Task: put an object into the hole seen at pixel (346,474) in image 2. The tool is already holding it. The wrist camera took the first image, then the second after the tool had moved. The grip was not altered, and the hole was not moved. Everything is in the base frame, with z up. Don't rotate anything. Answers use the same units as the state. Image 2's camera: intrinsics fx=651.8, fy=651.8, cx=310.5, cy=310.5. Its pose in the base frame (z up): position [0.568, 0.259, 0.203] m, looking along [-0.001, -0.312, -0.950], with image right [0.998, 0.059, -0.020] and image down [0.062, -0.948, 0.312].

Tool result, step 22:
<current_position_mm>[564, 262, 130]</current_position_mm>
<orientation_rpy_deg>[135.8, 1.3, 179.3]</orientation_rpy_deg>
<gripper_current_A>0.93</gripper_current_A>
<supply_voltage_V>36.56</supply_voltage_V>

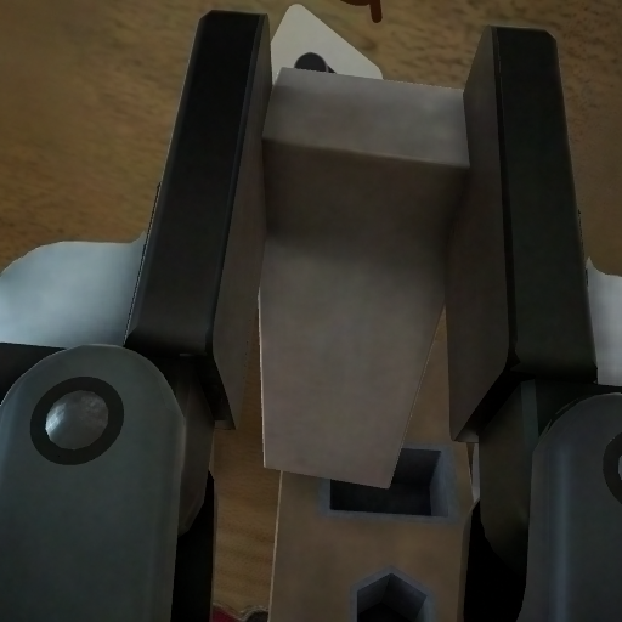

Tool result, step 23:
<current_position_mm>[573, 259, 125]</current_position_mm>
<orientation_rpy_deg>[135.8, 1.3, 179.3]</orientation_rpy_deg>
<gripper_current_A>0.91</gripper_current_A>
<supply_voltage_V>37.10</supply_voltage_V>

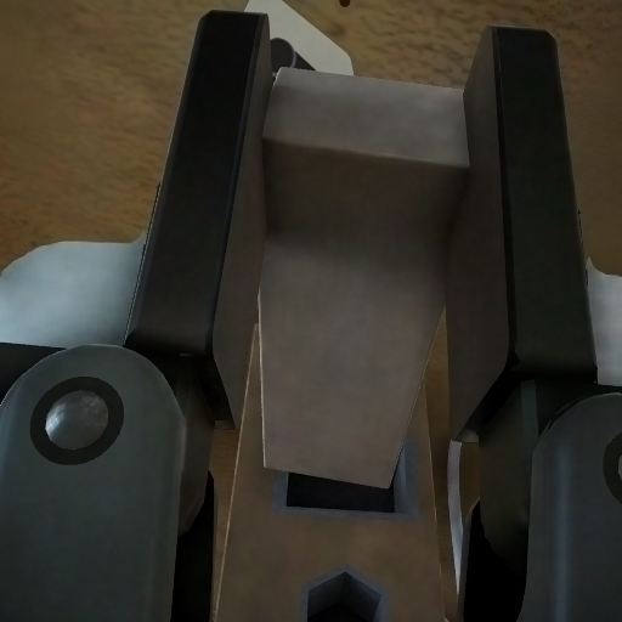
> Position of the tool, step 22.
[564, 262, 130]
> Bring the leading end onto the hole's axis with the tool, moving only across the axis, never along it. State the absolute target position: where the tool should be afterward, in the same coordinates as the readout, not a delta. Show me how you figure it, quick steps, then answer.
Now at [573, 259, 125]
Move by [4, 1, -1]
x: 573 + 4 = 577
y: 259 + 1 = 260
z: 125 - 1 = 124
Answer: [577, 260, 124]
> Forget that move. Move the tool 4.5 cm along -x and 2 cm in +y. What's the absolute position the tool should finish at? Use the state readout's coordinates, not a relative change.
[528, 279, 125]
